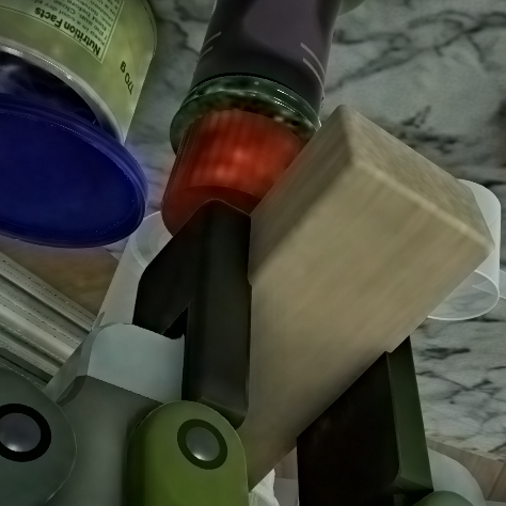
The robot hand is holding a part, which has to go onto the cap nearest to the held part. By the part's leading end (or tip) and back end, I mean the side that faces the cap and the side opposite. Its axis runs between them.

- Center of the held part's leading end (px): (258, 315)
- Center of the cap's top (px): (227, 228)
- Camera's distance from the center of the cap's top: 15.0 cm
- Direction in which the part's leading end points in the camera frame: [-0.14, -0.62, 0.77]
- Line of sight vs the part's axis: 41.3°
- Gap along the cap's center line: 15.8 mm
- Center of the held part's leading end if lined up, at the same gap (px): (209, 309)
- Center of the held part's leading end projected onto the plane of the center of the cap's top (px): (273, 234)
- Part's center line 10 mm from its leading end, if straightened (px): (247, 372)
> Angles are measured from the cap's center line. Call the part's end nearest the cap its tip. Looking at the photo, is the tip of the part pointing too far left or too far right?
It's pointing too far left.
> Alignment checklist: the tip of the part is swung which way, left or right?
left
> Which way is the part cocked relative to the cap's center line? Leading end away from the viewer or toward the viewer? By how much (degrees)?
20.6° away
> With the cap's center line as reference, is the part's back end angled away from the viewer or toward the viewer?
Toward
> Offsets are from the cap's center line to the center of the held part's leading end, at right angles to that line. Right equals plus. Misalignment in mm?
7.7 mm
